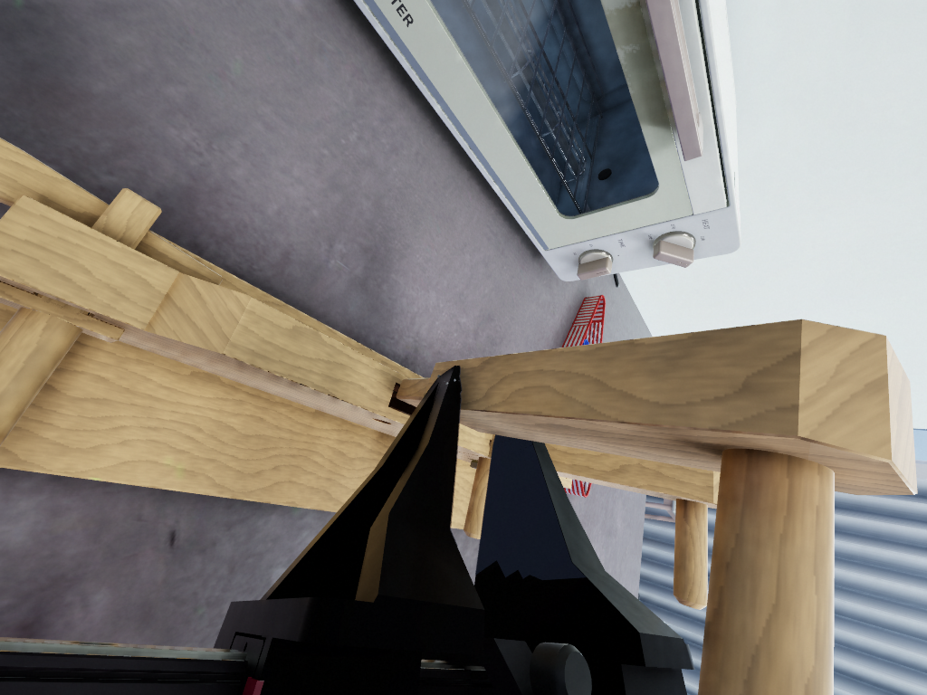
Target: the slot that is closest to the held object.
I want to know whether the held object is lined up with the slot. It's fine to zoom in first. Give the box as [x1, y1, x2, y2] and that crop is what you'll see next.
[370, 240, 620, 490]
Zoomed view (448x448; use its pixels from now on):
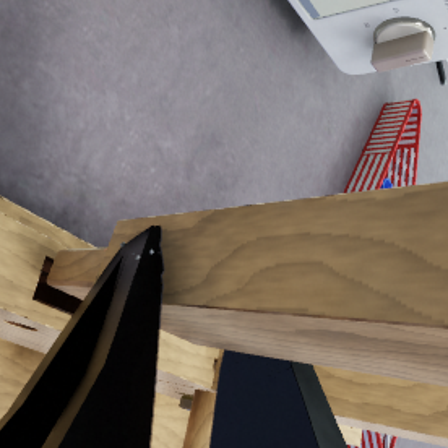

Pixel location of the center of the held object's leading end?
[85, 281]

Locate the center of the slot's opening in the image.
[71, 291]

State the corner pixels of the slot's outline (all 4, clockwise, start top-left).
[46, 257], [104, 285], [94, 323], [33, 298]

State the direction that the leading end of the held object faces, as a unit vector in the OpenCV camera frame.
[-0.55, 0.09, 0.83]

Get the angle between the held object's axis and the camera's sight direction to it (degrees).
26

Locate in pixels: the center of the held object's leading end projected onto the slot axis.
[85, 292]

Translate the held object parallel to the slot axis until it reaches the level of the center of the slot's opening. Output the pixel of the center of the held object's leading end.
[71, 280]

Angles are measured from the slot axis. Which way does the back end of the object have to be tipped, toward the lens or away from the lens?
Away from the lens

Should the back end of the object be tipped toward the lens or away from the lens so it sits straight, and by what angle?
Away from the lens, 17°

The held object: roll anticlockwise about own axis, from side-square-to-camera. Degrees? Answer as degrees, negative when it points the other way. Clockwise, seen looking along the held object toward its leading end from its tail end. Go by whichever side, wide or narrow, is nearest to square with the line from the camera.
-20
